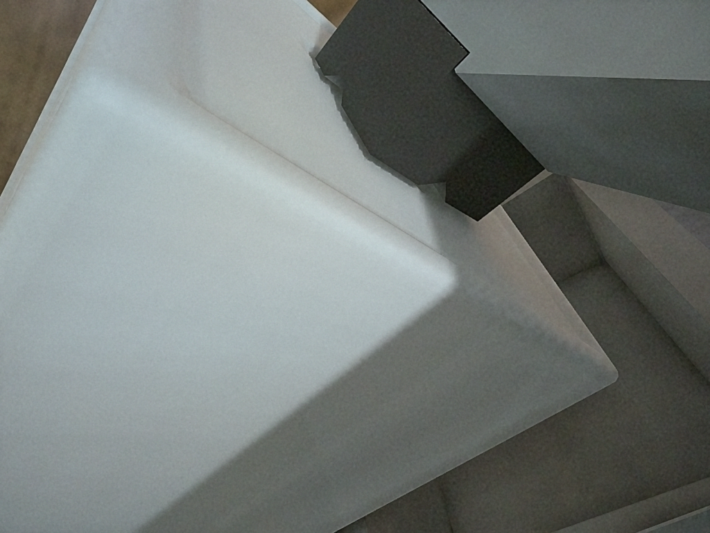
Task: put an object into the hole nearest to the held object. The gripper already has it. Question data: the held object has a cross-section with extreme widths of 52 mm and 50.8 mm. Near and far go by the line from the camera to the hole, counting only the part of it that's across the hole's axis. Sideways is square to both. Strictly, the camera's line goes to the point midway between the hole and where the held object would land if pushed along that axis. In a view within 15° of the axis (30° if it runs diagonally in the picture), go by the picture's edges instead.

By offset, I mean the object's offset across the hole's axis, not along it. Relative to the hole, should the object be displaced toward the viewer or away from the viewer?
Toward the viewer
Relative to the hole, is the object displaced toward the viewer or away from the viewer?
Away from the viewer
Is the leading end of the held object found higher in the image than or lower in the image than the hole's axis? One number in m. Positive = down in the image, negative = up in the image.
0.0073
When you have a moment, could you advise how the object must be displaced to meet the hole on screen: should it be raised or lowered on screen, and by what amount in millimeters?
Raised, 7.3 mm
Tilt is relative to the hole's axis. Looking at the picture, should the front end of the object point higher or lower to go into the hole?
lower
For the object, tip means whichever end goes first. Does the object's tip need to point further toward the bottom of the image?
Yes
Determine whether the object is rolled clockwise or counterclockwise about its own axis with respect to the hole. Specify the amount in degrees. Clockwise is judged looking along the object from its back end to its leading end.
0°
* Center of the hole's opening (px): [482, 349]
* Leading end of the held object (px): [389, 322]
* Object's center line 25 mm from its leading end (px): [267, 274]
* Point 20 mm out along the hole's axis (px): [422, 289]
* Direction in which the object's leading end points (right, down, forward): [0.70, 0.34, 0.62]
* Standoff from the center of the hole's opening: 0.0114 m
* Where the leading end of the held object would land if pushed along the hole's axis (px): [423, 351]
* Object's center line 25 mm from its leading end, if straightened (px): [288, 238]
